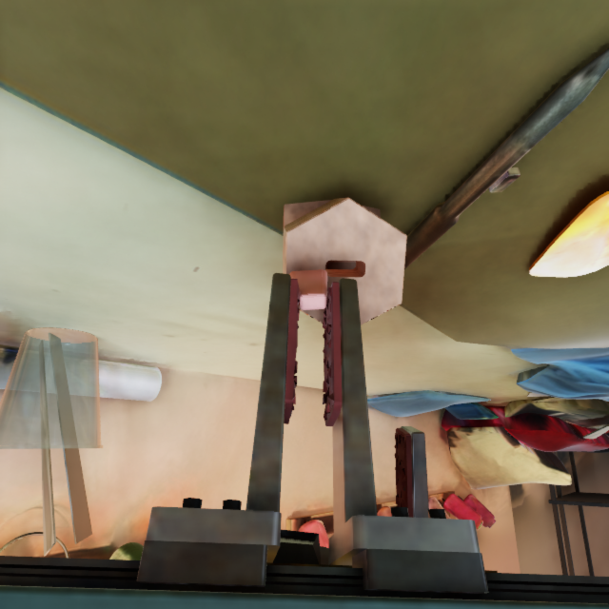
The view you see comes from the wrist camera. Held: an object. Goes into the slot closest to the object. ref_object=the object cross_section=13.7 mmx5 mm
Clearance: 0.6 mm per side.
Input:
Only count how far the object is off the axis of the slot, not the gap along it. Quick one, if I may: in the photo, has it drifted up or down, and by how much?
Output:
Down, 2.3 mm
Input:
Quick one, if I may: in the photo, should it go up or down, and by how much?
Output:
Up, 2.3 mm
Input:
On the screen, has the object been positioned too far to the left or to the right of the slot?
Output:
It has been positioned too far to the left.
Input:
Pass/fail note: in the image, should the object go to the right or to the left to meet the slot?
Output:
To the right
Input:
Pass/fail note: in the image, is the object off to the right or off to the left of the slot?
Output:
Off to the left
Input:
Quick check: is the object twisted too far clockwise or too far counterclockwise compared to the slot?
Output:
counterclockwise
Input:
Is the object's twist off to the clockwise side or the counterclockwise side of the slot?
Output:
counterclockwise
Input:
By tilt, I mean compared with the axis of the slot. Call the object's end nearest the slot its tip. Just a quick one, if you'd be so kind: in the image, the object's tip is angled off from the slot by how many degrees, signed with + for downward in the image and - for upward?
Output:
-4°
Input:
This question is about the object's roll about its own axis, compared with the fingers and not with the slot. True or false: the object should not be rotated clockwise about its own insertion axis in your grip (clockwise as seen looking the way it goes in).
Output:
False
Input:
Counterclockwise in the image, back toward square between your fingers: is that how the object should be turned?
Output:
No
